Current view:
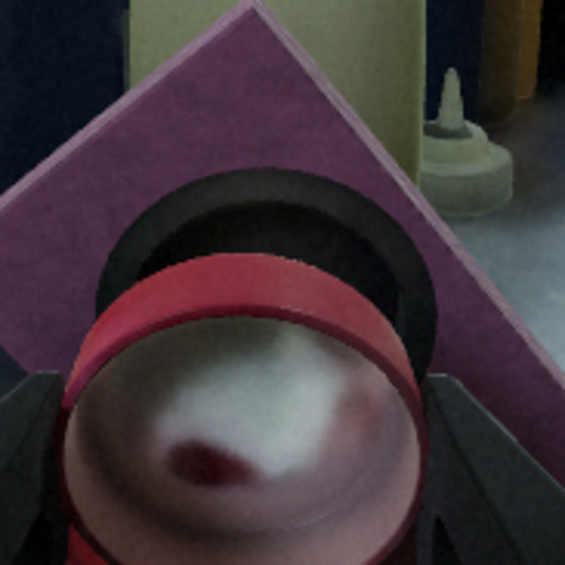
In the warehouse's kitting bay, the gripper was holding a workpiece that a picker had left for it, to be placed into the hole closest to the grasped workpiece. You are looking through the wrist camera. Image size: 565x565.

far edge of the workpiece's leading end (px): (237, 528)
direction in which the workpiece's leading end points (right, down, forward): [0.00, -0.28, 0.96]
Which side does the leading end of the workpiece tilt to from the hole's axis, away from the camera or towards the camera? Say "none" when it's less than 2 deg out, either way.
none
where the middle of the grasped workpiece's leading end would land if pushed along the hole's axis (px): (252, 272)
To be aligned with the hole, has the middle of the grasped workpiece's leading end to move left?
no
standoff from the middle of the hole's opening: 33.0 mm
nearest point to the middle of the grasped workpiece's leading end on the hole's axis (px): (260, 465)
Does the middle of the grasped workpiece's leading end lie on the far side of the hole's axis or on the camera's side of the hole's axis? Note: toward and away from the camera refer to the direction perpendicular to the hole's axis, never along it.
camera's side
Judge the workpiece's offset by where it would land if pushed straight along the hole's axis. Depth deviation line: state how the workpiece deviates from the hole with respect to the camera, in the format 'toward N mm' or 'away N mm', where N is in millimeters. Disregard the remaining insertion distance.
toward 9.0 mm
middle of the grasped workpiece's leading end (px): (243, 399)
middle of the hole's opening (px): (265, 329)
